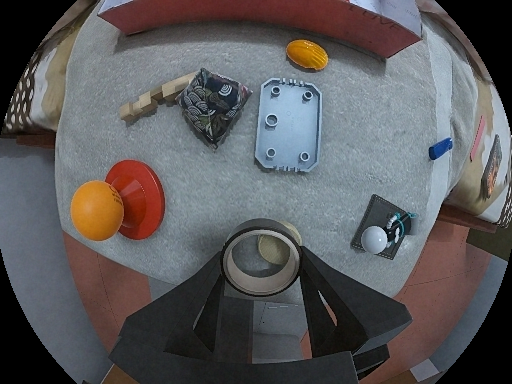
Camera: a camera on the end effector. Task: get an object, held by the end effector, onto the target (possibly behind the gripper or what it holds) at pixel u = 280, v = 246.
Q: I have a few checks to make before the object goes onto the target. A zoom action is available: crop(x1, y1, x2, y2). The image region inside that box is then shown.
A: crop(190, 180, 320, 310)
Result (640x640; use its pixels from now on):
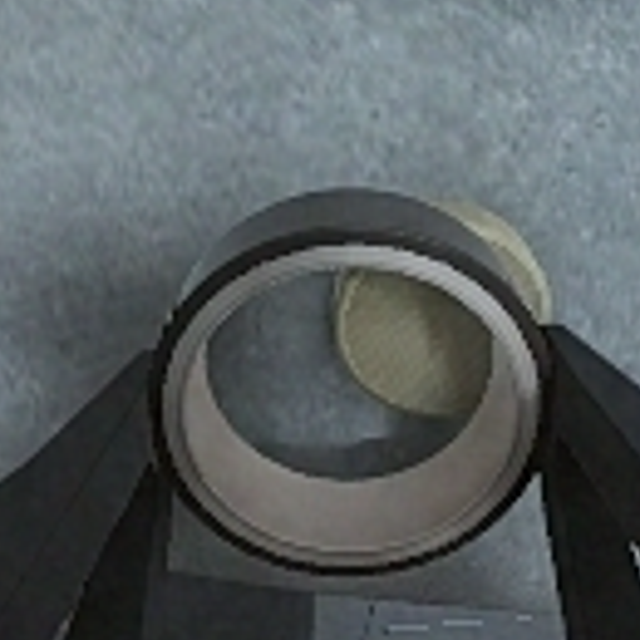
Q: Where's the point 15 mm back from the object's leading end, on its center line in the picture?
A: (351, 414)
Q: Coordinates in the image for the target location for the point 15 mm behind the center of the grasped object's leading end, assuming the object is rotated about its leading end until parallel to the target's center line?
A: (351, 416)
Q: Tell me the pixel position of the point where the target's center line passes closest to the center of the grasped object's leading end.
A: (453, 355)
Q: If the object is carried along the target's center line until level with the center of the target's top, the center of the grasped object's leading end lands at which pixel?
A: (348, 330)
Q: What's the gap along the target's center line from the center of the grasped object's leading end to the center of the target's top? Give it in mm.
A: 9.5 mm
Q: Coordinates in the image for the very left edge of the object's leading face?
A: (173, 383)
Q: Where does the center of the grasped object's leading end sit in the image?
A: (349, 360)
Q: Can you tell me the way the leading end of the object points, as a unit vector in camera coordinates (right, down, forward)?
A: [0.01, -0.11, 0.99]
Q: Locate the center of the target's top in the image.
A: (445, 326)
